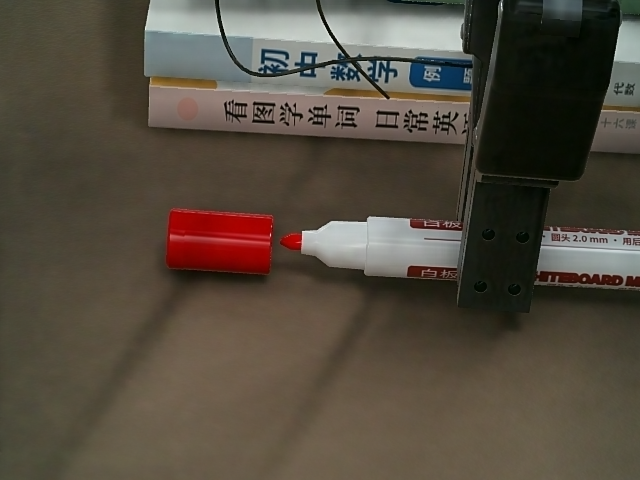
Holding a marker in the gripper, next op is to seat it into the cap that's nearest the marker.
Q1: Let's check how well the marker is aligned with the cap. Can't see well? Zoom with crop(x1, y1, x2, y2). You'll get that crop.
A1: crop(240, 170, 380, 310)
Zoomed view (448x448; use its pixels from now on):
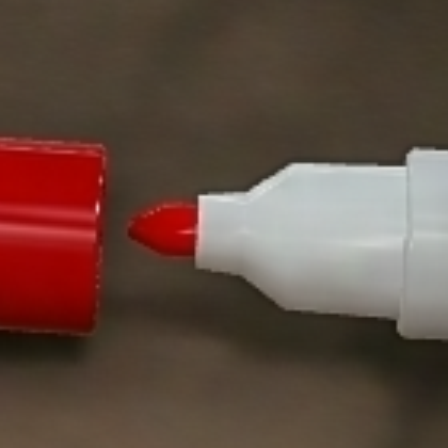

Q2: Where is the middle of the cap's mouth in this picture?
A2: (100, 240)

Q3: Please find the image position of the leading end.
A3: (129, 227)

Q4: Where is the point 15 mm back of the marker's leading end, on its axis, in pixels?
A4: (300, 237)

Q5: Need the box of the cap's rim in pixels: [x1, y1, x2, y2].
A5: [95, 162, 105, 318]

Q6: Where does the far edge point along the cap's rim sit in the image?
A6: (100, 240)

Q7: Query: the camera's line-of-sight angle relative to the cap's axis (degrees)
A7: 90°

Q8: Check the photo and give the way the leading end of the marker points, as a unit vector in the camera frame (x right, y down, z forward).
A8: [-1.00, -0.05, -0.01]

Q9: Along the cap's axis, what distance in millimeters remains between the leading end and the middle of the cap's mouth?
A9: 2.4 mm

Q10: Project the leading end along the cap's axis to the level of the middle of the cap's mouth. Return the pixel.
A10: (101, 225)

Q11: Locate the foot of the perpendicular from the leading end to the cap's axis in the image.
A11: (128, 242)

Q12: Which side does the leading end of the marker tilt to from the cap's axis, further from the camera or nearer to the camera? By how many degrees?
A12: further, 1°
